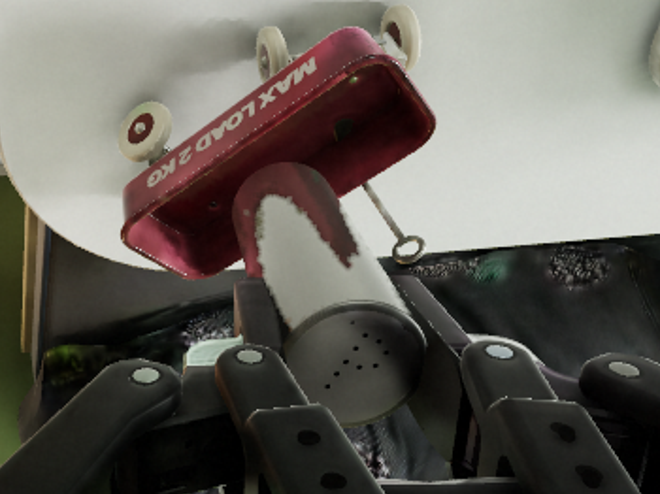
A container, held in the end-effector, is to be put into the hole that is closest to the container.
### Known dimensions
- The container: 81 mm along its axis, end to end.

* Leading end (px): (283, 210)
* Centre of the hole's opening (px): (275, 185)
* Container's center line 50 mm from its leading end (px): (318, 291)
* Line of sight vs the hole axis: 52°
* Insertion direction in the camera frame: [-0.22, -0.78, 0.58]
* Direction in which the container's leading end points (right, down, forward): [-0.05, -0.44, 0.90]
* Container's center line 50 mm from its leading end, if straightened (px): (340, 353)
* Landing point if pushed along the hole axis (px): (272, 182)
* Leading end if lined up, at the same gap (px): (286, 213)
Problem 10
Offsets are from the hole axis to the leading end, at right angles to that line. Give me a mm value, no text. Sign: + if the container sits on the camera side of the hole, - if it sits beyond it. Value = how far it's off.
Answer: 2.2
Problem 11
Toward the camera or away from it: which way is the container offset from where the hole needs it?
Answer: Toward
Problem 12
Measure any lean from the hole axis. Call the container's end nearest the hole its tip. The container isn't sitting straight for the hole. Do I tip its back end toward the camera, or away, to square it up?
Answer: Away
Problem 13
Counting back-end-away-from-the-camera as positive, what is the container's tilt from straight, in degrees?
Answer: -29 degrees
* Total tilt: 29°
